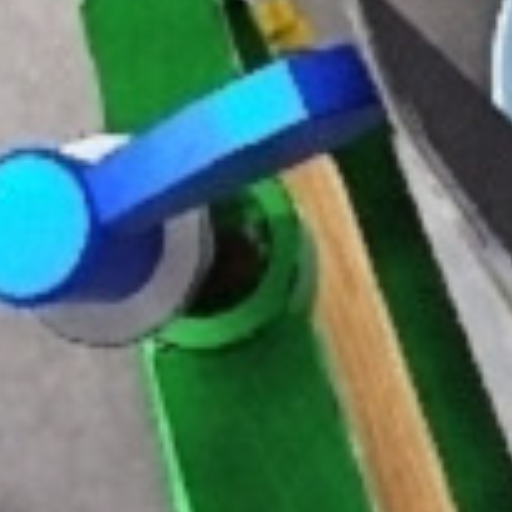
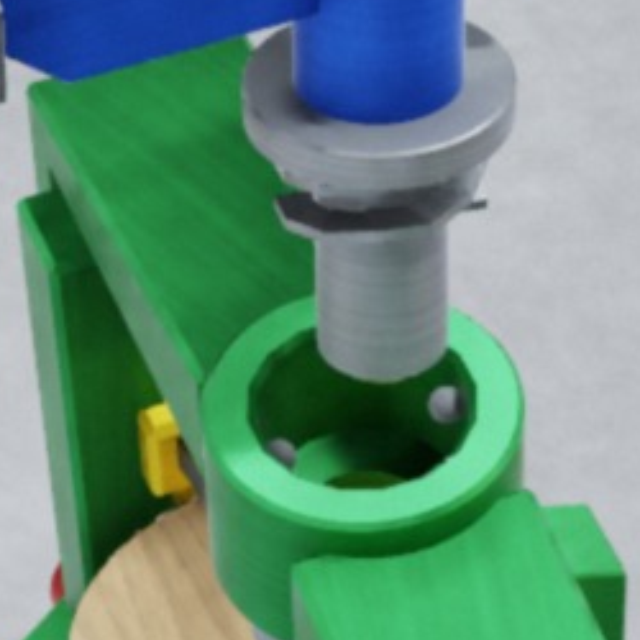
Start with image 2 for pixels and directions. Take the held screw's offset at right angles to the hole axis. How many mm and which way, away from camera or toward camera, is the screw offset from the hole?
2 mm away from the camera.
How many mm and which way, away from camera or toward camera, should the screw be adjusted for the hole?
2 mm toward the camera.
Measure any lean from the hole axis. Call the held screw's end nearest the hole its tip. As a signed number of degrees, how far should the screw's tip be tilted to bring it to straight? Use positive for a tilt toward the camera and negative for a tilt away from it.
-11°
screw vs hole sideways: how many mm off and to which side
2 mm, right
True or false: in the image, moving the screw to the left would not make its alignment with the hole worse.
True
